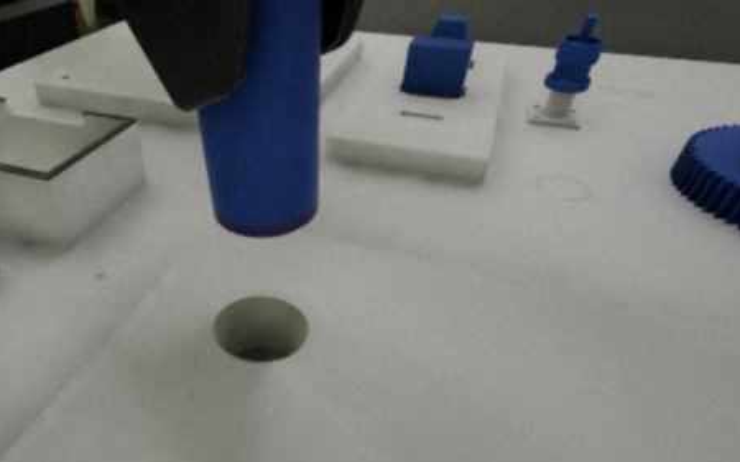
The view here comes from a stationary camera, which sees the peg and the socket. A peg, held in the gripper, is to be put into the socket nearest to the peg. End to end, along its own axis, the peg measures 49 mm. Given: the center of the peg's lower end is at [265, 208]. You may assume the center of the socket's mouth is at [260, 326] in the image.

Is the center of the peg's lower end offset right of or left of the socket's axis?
Right
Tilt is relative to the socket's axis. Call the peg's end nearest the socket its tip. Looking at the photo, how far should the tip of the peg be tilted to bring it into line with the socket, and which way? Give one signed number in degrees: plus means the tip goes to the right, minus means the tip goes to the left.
-4°
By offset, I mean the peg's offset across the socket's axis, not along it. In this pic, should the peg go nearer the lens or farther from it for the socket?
Nearer
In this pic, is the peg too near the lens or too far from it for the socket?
Too far
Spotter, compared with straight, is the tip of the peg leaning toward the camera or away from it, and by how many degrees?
Away from the camera, 3°
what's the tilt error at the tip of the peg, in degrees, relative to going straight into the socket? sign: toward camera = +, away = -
-3°
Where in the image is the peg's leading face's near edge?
[266, 240]
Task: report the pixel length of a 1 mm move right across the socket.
5.6
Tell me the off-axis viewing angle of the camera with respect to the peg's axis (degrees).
57
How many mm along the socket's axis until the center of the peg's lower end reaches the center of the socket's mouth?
21 mm
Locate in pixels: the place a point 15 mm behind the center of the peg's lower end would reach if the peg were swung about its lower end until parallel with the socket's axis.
[267, 108]
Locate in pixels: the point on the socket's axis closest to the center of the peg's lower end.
[261, 221]
